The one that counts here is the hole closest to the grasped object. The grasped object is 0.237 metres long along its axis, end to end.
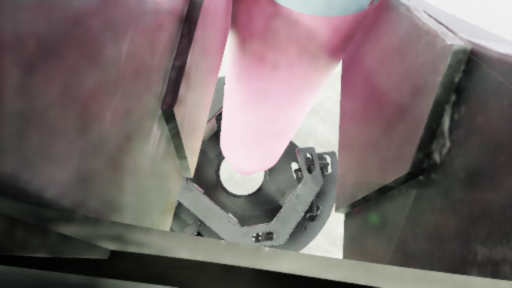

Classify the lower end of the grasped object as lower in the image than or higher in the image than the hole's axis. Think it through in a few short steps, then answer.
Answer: Leading end at (245, 162), hole at (241, 172)
Gap along the axis ≈ 11.2 mm
Pushed straight in, it lands at (244, 164)
Its miss has a component of 7.9 px up in the image
Scale that way ≈ 1.63 px/mm
Offset = 7.9 / 1.63 = 4.8 mm
Final answer: Higher
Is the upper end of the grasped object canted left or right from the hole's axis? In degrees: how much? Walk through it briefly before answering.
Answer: Leading end at (245, 162)
50 mm back along its center line: (255, 133)
If it were straight, that would be at (250, 151)
The difference has a component of 4.2 px right
At about 2.12 px/mm, that's 4.2 / 2.12 = 2.0 mm
Its upper end leans asin(2.0 / 50) = 2° that way, so its leading end points left
Final answer: Right, 2°
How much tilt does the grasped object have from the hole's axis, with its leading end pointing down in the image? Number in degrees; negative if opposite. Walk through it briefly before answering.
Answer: Leading end at (245, 162)
50 mm back along its center line: (255, 133)
If it were straight, that would be at (250, 151)
The difference has a component of 18.2 px up in the image
At about 2.1 px/mm, that's 18.2 / 2.1 = 8.7 mm
Its upper end leans asin(8.7 / 50) = 10° that way, so its leading end points down in the image
Final answer: +10
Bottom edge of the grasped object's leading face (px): (245, 176)
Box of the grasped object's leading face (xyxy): [230, 148, 259, 176]
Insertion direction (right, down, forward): [-0.08, 0.15, 0.99]
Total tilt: 10°
